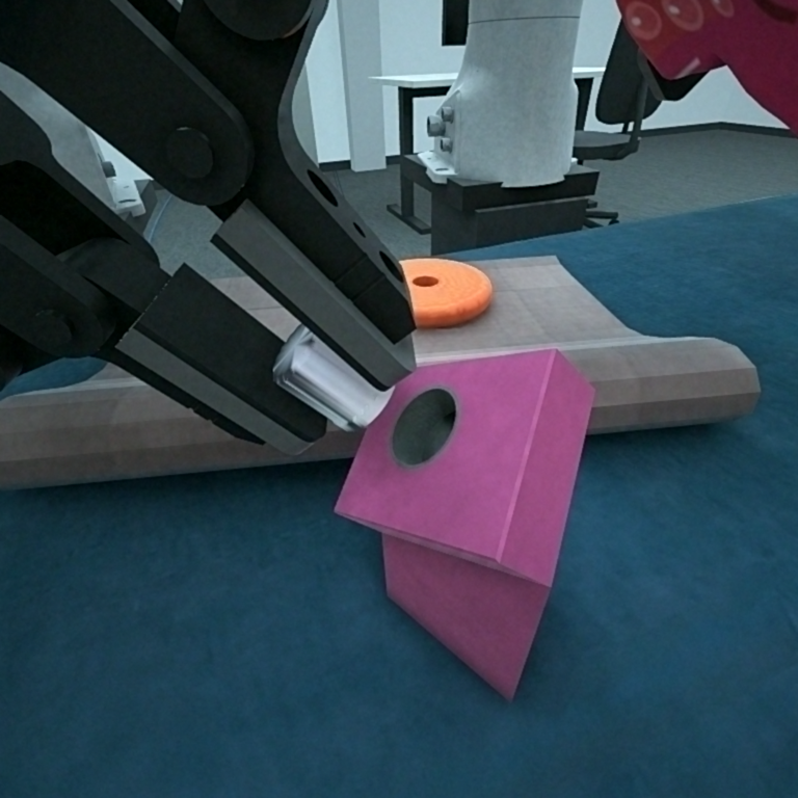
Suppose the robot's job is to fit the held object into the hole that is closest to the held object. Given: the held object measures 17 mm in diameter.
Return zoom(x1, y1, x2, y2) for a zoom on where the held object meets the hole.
zoom(250, 330, 480, 560)
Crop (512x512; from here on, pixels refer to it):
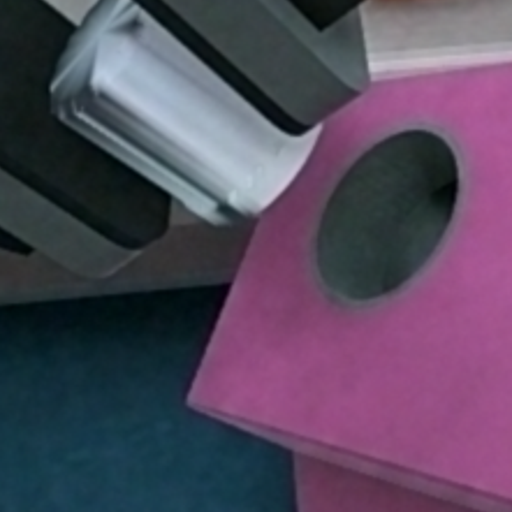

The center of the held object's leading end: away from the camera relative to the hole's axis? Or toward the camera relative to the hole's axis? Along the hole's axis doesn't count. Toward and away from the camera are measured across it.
Toward

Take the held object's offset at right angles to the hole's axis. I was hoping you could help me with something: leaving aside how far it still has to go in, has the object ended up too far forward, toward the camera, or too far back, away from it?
forward

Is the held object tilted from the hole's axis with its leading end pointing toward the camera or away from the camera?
Toward

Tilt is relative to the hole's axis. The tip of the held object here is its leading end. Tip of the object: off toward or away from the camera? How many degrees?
Toward, 3°
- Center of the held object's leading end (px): (261, 143)
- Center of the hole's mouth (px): (383, 212)
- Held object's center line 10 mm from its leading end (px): (176, 84)
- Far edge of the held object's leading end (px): (228, 121)
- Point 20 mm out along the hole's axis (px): (238, 117)
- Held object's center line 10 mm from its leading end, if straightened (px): (176, 88)
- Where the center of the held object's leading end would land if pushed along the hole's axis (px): (385, 223)
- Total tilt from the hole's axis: 3°
